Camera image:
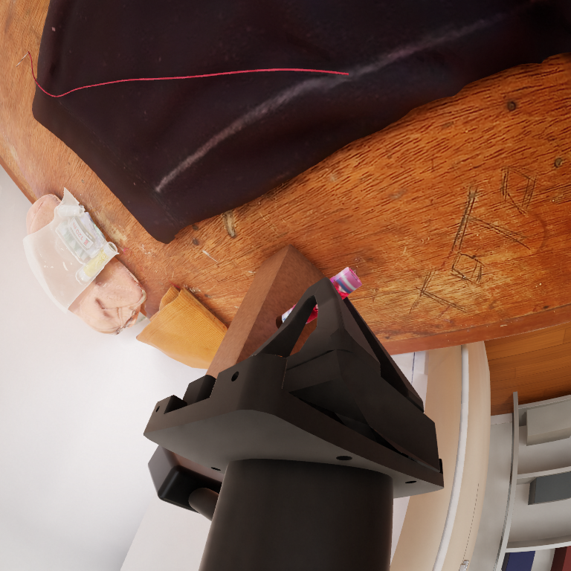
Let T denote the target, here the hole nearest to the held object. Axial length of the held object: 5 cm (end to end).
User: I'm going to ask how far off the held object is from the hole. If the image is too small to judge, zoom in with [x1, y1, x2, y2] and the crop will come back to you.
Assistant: [240, 240, 360, 360]
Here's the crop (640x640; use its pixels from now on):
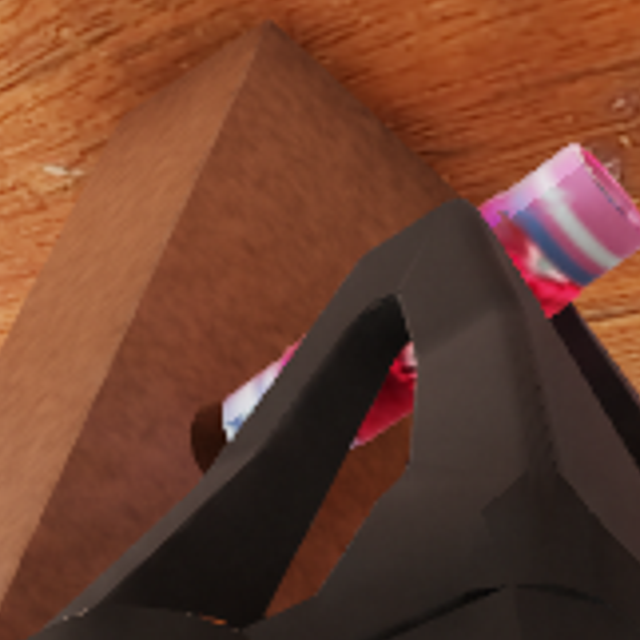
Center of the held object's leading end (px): x=259, y=442
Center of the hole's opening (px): x=242, y=454
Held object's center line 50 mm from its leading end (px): x=615, y=188
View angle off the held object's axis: 60°
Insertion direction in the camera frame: [-0.63, 0.33, 0.71]
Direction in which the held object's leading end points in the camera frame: [-0.70, 0.56, 0.44]
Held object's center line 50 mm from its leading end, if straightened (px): x=611, y=310
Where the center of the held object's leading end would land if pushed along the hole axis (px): x=237, y=450

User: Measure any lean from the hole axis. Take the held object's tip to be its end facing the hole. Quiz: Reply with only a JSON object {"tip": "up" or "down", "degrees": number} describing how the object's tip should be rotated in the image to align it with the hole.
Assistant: {"tip": "up", "degrees": 13}

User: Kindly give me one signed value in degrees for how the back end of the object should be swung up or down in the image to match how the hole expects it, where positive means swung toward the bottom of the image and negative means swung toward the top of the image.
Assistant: +13°

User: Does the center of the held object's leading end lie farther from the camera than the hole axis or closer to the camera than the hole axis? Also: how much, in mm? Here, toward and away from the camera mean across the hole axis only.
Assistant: Closer, 1 mm

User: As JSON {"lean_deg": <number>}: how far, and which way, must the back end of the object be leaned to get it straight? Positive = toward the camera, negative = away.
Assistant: {"lean_deg": 16}

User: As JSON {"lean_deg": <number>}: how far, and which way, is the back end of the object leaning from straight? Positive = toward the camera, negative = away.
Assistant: {"lean_deg": -16}
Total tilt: 21°
